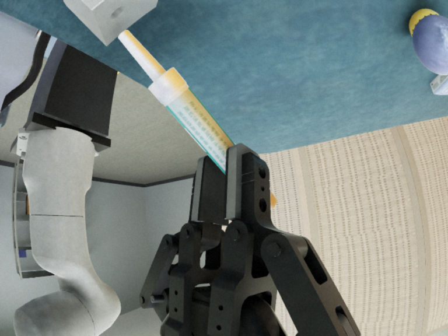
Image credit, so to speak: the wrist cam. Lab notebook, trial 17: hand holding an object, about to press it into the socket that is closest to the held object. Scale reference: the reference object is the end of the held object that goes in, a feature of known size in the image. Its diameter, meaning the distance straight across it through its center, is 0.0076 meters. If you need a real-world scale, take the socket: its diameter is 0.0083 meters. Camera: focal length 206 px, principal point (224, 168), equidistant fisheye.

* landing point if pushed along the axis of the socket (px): (110, 21)
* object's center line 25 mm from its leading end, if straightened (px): (156, 68)
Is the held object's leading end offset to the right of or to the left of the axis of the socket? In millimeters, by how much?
5.1 mm left
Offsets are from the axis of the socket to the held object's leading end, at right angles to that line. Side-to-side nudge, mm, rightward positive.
5.1 mm
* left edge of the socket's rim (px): (110, 18)
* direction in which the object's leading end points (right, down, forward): [-0.58, -0.67, -0.46]
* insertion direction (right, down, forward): [-0.61, -0.62, -0.50]
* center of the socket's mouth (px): (117, 12)
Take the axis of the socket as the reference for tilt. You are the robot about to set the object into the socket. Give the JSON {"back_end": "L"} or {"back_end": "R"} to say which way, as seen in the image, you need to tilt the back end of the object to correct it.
{"back_end": "R"}
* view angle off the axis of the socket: 68 deg
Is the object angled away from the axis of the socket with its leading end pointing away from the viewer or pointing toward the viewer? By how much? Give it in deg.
3 deg away
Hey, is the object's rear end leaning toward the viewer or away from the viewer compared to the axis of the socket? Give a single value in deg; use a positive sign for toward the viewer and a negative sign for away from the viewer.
3
